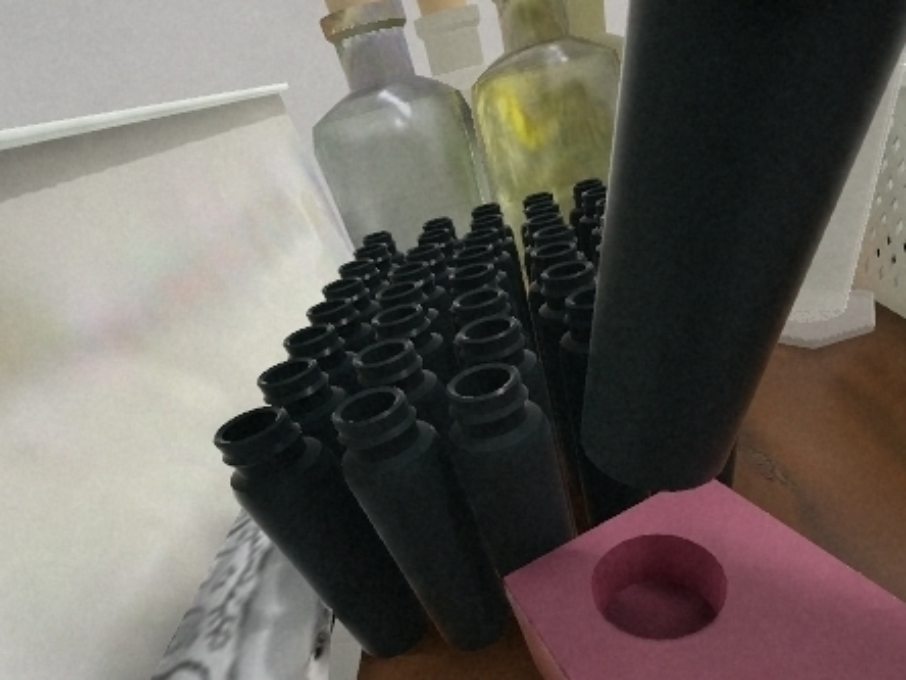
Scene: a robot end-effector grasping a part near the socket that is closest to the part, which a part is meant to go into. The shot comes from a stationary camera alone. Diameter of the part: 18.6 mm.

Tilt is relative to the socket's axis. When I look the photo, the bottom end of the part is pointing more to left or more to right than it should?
left
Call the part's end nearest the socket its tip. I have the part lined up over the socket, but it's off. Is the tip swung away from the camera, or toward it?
Away from the camera.
